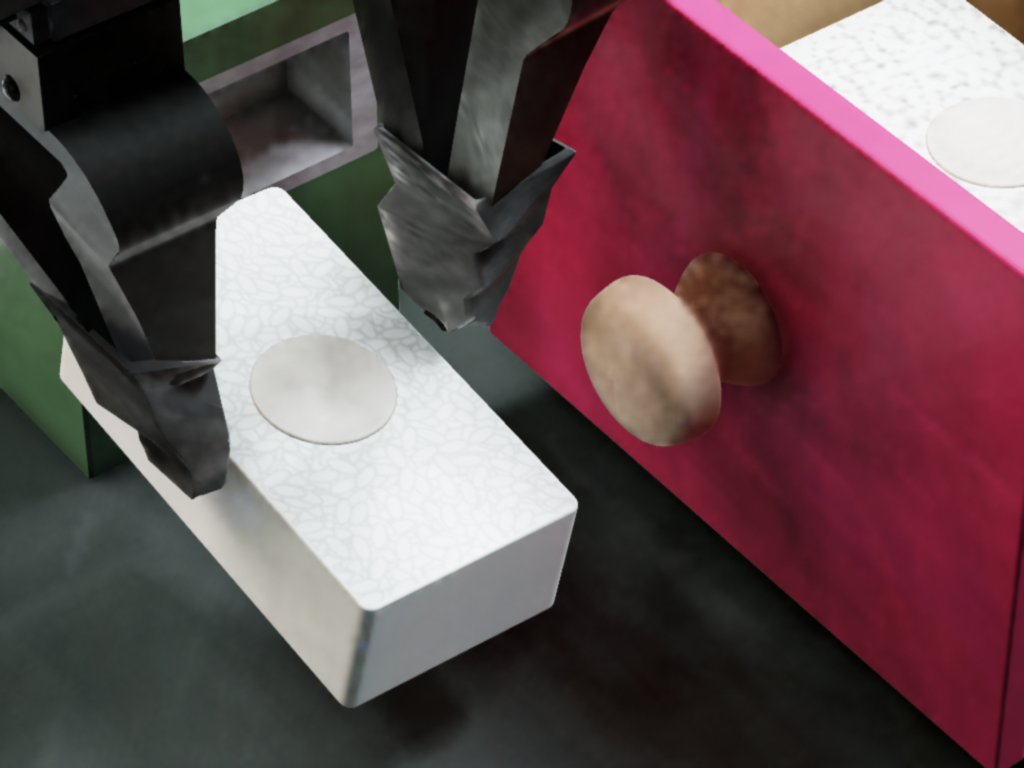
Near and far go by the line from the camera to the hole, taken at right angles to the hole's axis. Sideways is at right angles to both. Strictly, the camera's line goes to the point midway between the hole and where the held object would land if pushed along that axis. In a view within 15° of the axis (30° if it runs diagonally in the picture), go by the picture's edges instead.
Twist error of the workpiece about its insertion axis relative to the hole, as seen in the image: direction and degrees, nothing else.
clockwise 5°

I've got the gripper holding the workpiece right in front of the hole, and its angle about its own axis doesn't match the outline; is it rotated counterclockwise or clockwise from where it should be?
It's rotated 5° clockwise from where it should be.

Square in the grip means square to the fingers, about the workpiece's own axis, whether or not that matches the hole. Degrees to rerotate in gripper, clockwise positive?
-6°

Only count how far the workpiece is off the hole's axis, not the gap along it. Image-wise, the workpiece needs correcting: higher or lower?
Higher

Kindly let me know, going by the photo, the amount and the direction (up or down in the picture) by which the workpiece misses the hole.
Down, 22.5 mm

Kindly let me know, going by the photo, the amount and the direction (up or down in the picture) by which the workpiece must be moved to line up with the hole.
Up, 22.5 mm

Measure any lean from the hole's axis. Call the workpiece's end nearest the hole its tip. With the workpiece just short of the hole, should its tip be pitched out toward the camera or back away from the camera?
Back away from the camera

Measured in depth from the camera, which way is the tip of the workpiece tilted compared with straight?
Toward the camera

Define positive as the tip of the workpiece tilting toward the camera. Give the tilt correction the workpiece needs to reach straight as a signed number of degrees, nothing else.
-8

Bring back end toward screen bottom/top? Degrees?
Toward screen top, 4°

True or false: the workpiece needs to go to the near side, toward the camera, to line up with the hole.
False

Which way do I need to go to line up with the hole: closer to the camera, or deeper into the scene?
Deeper into the scene.
